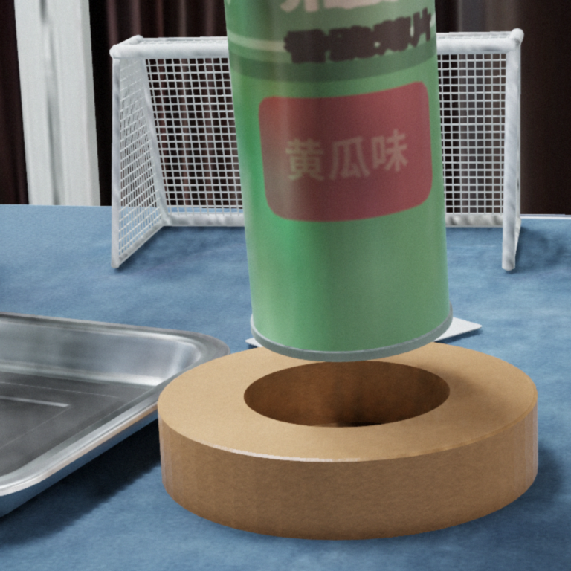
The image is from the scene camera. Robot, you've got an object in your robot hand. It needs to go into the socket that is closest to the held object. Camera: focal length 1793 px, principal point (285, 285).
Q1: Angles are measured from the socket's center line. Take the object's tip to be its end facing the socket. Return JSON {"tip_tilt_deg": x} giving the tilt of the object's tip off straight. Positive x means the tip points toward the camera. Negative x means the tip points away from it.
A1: {"tip_tilt_deg": -5.7}

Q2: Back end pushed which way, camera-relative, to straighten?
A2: Away from the camera.

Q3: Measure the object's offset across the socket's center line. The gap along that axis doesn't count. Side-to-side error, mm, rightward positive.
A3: 2 mm

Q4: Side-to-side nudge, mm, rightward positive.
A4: -2 mm

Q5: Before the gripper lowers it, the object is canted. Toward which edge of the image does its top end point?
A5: Left

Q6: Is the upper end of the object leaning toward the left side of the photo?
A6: Yes

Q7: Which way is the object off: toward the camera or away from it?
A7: Away from the camera, 8 mm.

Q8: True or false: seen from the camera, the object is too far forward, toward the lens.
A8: False
